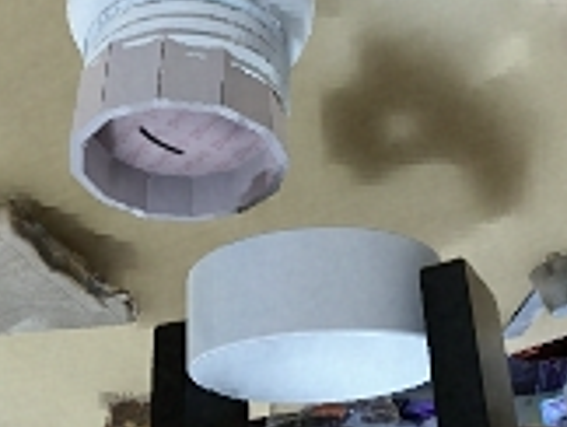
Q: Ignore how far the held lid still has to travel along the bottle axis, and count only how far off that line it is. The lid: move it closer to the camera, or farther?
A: Closer
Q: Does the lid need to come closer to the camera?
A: Yes.
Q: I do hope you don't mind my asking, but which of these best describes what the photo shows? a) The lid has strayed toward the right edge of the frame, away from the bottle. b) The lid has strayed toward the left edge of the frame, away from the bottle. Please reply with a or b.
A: a
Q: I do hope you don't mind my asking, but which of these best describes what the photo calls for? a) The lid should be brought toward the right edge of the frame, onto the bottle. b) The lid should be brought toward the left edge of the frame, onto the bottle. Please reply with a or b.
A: b
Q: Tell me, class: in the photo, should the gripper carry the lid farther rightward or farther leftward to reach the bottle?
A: It should carry it farther leftward.
